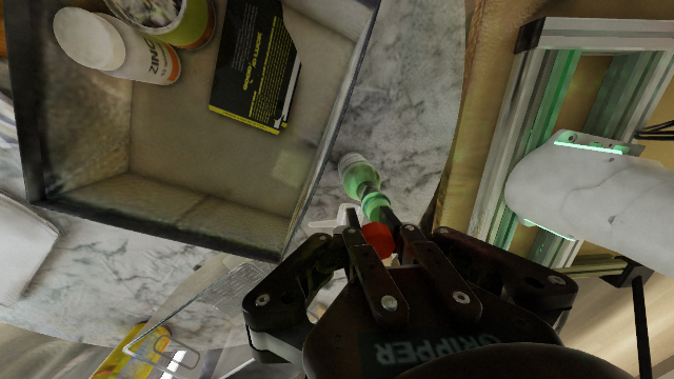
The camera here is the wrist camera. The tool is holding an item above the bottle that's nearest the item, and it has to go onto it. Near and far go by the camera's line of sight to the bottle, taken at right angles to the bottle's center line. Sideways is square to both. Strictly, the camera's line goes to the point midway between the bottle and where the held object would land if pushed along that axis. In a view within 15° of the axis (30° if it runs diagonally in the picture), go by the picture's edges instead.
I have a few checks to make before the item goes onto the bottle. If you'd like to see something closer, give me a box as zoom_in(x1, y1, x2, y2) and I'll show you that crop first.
zoom_in(300, 180, 410, 290)
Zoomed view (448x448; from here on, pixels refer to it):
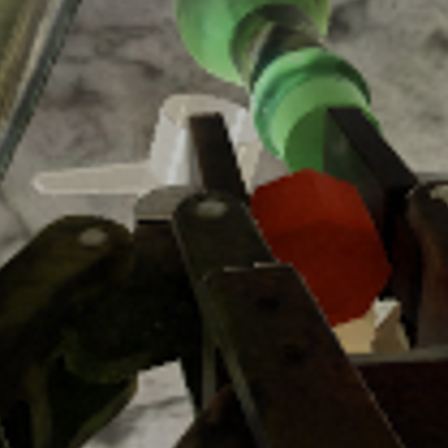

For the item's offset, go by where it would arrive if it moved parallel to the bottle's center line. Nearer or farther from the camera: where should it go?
farther

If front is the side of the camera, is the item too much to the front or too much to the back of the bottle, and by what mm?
Too much to the front, 9.4 mm.
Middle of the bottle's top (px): (333, 146)
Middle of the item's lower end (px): (302, 228)
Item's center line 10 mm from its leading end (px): (315, 265)
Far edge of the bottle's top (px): (352, 184)
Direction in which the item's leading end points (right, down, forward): [-0.05, -0.39, 0.92]
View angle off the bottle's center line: 34°
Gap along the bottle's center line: 32.6 mm
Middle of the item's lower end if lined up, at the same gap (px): (386, 236)
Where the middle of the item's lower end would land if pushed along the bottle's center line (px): (263, 139)
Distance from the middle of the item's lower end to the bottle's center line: 15.8 mm
